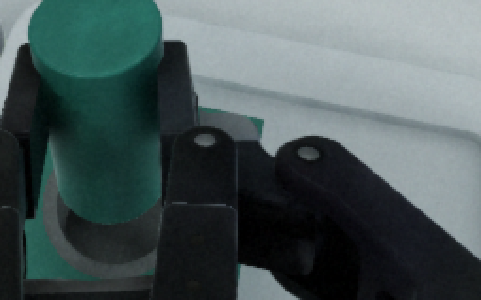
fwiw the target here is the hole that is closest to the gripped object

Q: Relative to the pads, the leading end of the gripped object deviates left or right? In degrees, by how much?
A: 2° right

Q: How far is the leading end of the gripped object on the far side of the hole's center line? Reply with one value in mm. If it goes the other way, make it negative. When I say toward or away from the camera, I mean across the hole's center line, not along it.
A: 1

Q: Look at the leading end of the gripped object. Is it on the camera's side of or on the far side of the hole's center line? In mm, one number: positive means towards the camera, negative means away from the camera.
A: -1

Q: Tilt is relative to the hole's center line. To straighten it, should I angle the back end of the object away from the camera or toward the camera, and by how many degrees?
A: Toward the camera, 14 degrees
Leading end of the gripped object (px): x=112, y=174
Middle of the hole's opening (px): x=116, y=202
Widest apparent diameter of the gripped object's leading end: 110 px
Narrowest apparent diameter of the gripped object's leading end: 95 px
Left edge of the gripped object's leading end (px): x=57, y=182
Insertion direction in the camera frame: [-0.04, 0.54, 0.84]
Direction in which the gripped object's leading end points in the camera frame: [0.00, 0.73, 0.69]
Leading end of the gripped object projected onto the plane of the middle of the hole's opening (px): x=115, y=200
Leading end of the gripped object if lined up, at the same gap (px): x=113, y=176
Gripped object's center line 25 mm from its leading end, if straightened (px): x=109, y=141
